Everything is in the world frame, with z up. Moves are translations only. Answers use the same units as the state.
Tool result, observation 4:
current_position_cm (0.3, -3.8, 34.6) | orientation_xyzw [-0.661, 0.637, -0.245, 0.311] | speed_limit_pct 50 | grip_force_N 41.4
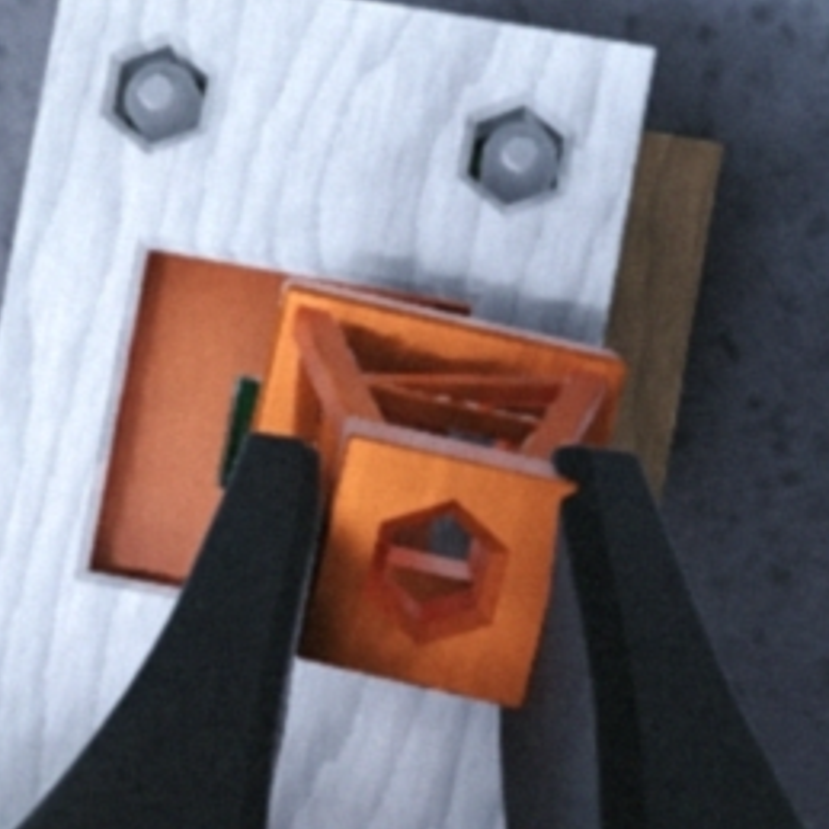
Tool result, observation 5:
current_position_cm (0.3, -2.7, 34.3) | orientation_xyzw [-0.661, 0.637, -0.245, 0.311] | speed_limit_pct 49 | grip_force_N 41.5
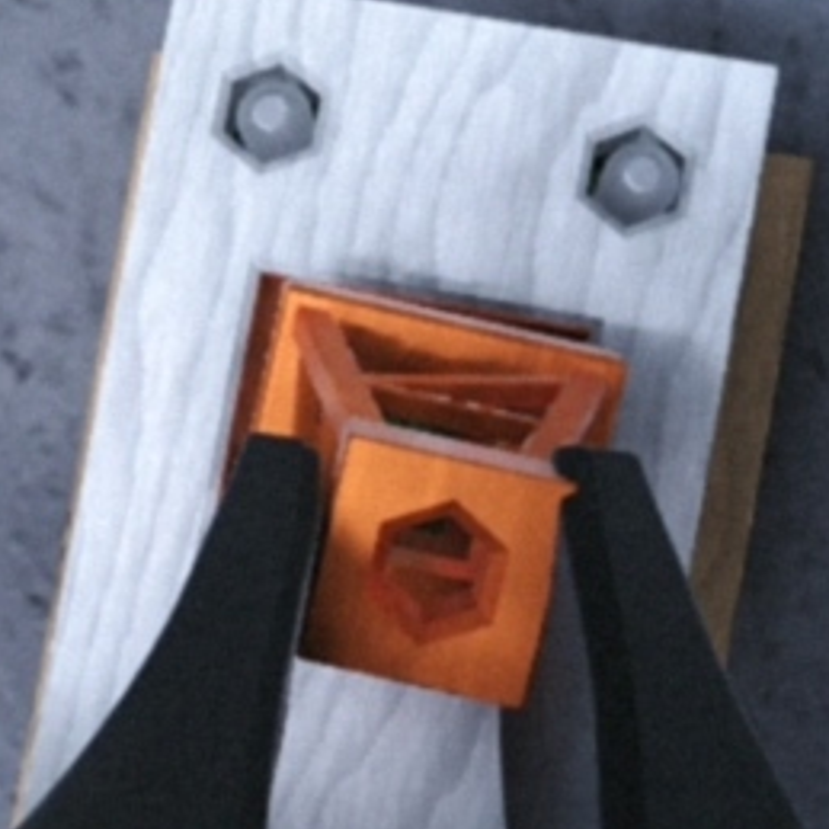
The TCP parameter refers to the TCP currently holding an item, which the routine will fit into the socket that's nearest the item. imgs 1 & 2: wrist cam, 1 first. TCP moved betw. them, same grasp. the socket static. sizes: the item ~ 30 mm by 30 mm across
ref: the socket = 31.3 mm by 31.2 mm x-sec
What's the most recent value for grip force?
41.5 N
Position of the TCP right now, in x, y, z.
(0.3, -2.7, 34.3)
